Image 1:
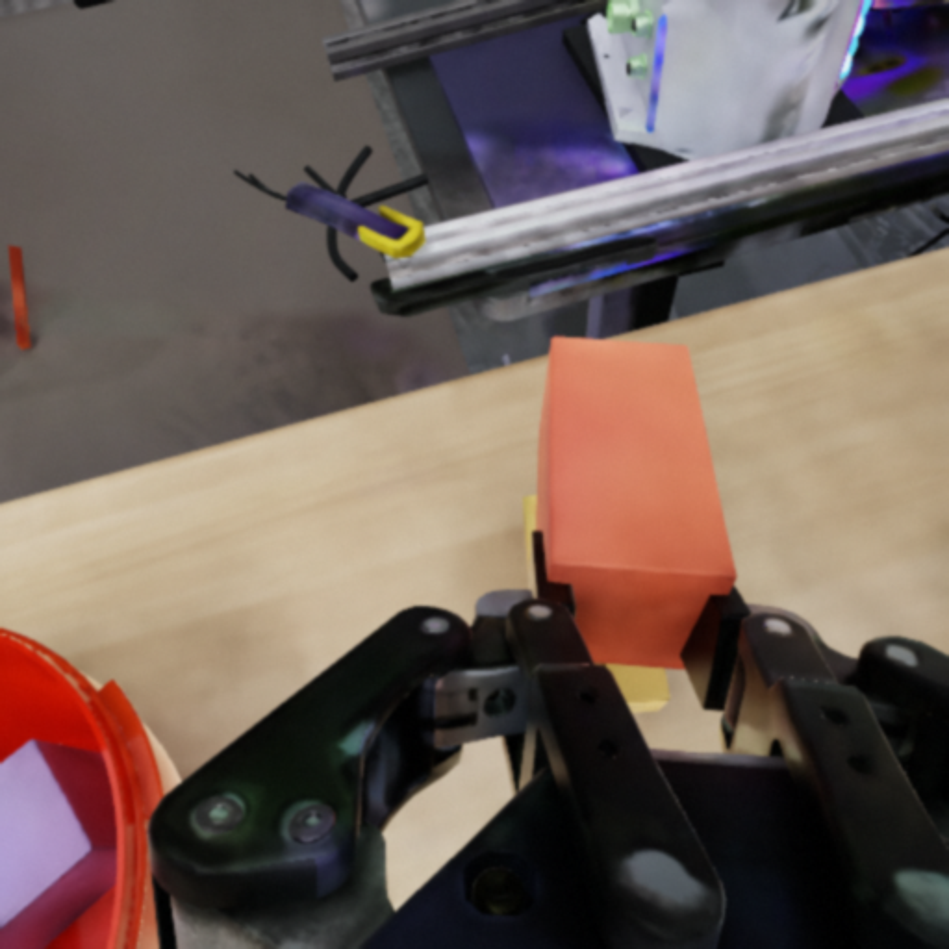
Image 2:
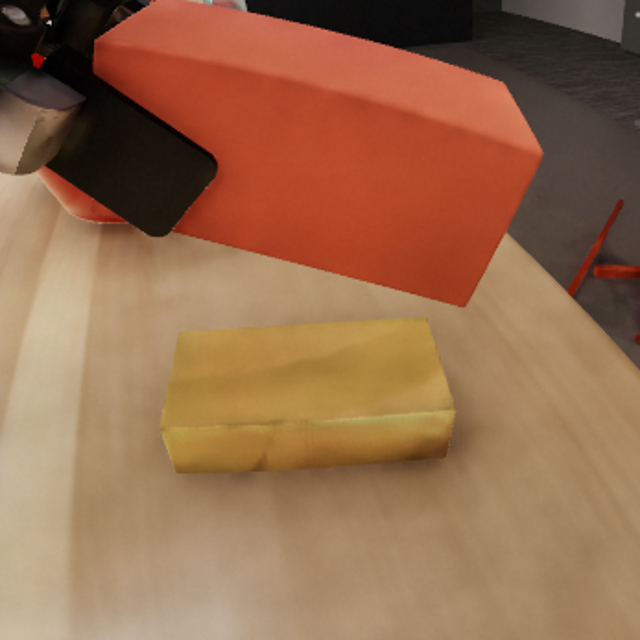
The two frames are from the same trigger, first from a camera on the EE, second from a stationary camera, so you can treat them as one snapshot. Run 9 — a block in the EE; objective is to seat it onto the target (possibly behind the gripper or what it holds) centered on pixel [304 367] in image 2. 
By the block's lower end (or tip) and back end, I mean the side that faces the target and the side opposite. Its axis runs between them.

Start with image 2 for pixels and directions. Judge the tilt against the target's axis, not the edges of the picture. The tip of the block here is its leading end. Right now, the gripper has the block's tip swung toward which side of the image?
Left
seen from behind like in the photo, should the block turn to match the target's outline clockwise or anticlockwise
anticlockwise
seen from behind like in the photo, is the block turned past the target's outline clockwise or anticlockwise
clockwise
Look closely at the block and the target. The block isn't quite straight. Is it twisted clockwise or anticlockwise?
clockwise
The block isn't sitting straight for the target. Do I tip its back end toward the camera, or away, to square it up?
Away
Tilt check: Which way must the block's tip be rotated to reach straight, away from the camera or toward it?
The tip must be rotated 6.9° toward the camera.
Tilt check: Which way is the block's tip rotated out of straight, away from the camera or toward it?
The tip is rotated 6.9° away from the camera.
